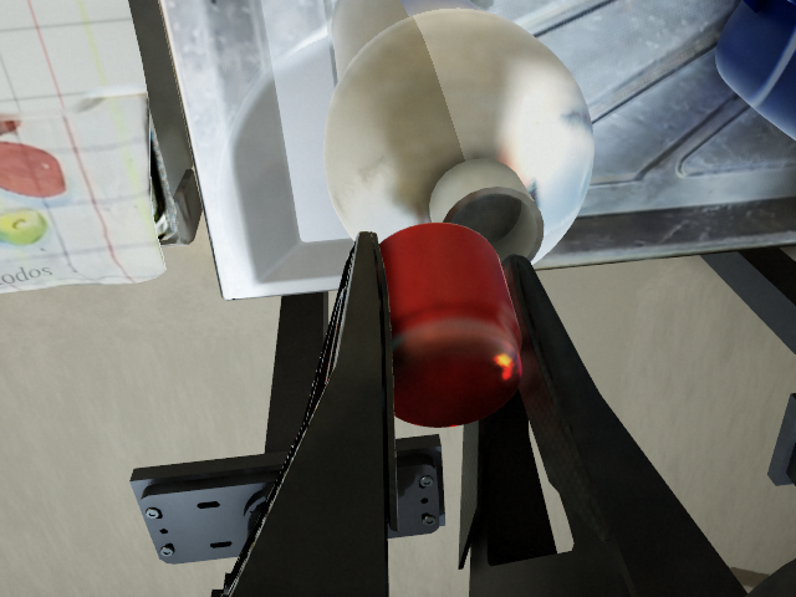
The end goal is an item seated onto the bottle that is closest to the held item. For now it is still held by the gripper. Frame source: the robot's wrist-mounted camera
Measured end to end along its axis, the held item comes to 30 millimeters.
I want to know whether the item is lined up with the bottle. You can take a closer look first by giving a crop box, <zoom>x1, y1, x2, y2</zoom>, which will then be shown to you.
<zoom>210, 60, 630, 480</zoom>
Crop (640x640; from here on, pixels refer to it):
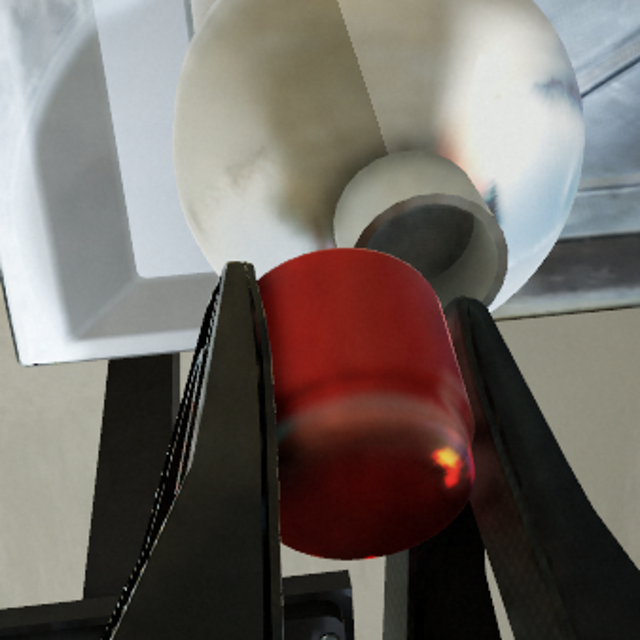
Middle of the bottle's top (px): (428, 269)
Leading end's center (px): (334, 325)
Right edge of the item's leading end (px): (437, 294)
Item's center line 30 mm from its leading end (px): (366, 504)
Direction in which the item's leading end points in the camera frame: [-0.09, -0.69, 0.72]

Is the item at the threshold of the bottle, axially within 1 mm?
No
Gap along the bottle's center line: 0.83 cm
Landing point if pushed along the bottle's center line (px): (326, 296)

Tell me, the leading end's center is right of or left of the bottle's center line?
Left

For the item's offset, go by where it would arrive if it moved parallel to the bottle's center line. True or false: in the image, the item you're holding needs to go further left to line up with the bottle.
False

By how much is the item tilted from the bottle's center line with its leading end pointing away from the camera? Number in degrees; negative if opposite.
-12

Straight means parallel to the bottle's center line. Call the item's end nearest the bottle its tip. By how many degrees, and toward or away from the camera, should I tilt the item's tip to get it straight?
12 degrees, away from the camera.

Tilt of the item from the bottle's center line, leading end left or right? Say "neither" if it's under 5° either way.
neither
